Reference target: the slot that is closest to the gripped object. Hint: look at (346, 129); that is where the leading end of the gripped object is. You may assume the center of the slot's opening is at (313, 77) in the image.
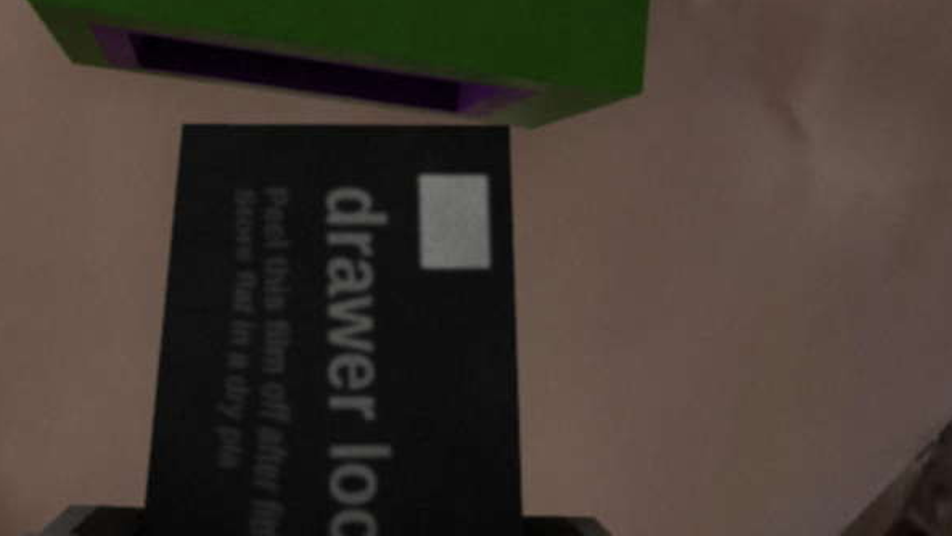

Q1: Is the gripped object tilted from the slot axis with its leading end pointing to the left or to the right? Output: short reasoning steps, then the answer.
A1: Leading end at (346, 129)
50 mm back along its center line: (338, 419)
If it were straight, that would be at (315, 417)
The difference has a component of 23.3 px to the right
At about 5.84 px/mm, that's 23.3 / 5.84 = 4.0 mm
Its back end leans asin(4.0 / 50) = 5° that way, so its leading end points to the left
Answer: left
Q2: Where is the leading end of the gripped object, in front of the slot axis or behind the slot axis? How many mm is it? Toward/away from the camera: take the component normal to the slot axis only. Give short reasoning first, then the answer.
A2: Leading end at (346, 129), slot at (313, 77)
Gap along the axis ≈ 7.9 mm
Pushed straight in, it lands at (350, 86)
Its miss has a component of 4.3 px away from the viewer
Scale that way ≈ 1.23 px/mm
Offset = 4.3 / 1.23 = 3.5 mm
Answer: behind, 3.5 mm
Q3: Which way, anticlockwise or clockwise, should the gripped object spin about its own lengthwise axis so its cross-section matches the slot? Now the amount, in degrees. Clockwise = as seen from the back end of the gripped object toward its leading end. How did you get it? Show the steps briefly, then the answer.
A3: Across its leading end, its midline runs from (193, 125) to (497, 134)
Matched to the slot, that would run from (190, 121) to (489, 138)
So it's rolled about 10° anticlockwise
Answer: clockwise, 10°
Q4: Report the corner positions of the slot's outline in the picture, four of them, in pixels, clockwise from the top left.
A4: (127, 32), (504, 89), (456, 112), (139, 66)
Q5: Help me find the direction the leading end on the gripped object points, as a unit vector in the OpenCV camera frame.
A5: [0.02, -1.00, 0.09]
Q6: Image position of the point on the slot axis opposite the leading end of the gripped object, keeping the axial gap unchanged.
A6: (308, 122)
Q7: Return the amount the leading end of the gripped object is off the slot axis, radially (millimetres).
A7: 7.5 mm
